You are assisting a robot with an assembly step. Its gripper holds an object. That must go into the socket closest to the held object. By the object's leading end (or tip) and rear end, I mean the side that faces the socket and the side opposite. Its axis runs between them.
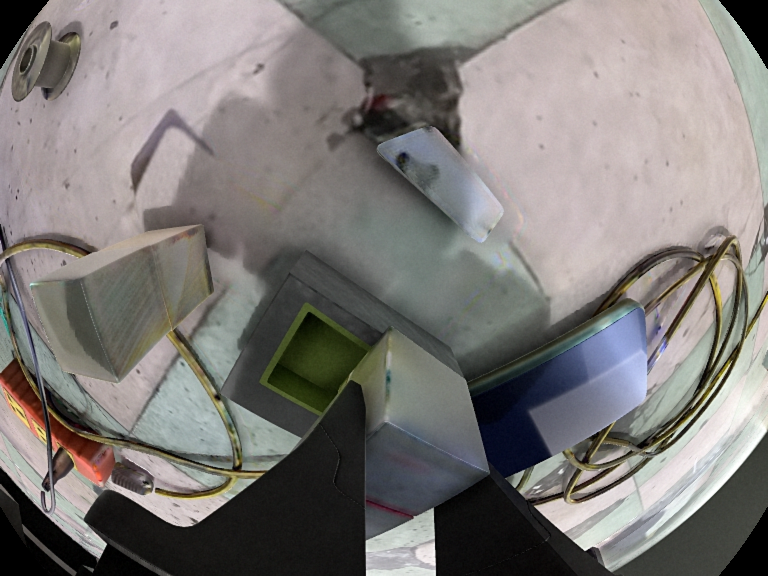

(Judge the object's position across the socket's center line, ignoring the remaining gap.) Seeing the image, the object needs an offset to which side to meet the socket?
The left

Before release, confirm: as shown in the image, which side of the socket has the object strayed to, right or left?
Right

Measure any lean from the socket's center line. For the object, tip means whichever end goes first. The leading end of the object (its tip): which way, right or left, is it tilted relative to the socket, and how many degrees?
Right, 6°

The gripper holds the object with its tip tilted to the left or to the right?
The tip is tilted to the right.

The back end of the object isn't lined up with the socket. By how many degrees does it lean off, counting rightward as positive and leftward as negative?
-6°

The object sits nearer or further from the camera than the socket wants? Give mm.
Nearer, 2.3 mm.
